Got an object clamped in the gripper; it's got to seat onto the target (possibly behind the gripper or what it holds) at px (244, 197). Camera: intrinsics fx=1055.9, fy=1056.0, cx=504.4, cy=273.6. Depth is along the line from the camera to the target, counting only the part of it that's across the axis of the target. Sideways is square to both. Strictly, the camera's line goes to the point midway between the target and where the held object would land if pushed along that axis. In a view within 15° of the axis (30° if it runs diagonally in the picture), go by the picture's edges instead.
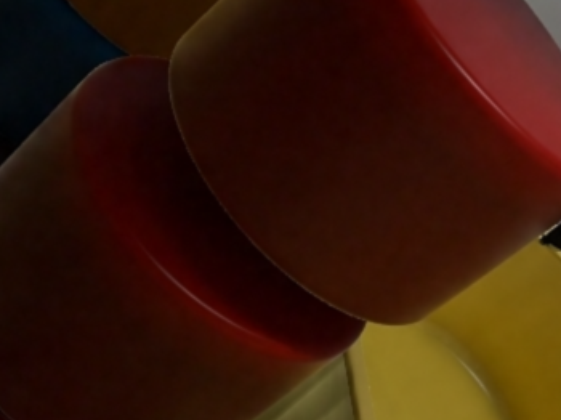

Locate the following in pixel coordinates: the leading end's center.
(312, 177)
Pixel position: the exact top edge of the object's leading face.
(187, 35)
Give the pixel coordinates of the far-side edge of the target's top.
(307, 145)
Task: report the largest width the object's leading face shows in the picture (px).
368 px
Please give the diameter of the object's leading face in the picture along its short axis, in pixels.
162 px
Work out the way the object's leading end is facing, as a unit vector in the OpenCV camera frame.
[-0.76, 0.55, 0.36]
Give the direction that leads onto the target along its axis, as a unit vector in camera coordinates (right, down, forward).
[-0.75, 0.54, 0.38]
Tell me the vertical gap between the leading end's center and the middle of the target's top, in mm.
8.3 mm
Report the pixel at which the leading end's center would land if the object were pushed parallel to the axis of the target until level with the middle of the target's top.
(275, 209)
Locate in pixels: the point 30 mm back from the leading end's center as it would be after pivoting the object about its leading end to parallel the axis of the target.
(458, 52)
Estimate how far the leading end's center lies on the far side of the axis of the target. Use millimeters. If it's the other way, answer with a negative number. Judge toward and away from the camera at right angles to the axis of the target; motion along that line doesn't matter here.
4.5
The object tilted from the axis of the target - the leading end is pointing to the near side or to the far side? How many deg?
near side, 1°
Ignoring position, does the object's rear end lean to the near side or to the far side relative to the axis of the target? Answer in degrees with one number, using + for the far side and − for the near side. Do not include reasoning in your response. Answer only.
1
